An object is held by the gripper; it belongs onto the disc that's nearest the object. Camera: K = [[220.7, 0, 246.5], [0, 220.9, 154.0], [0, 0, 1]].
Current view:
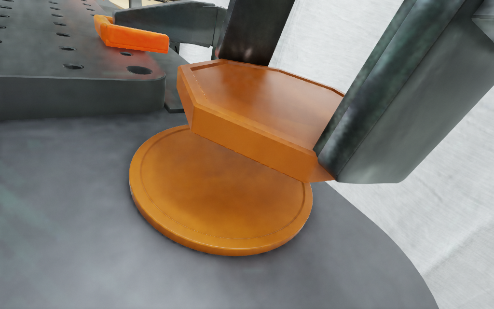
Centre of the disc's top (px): [228, 167]
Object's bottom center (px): [282, 113]
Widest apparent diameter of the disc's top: 187 px
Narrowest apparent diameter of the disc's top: 122 px
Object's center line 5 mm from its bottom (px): [287, 99]
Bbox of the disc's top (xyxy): [128, 123, 312, 249]
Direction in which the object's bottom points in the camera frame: [-0.24, 0.81, 0.54]
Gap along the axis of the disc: 25.2 mm
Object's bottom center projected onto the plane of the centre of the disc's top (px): [260, 172]
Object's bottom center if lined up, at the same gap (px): [244, 105]
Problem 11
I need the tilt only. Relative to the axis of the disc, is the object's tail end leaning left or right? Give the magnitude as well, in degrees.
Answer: Left, 1°
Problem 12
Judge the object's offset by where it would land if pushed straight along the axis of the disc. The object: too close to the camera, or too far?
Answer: Too far
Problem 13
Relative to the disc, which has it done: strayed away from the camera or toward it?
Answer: away
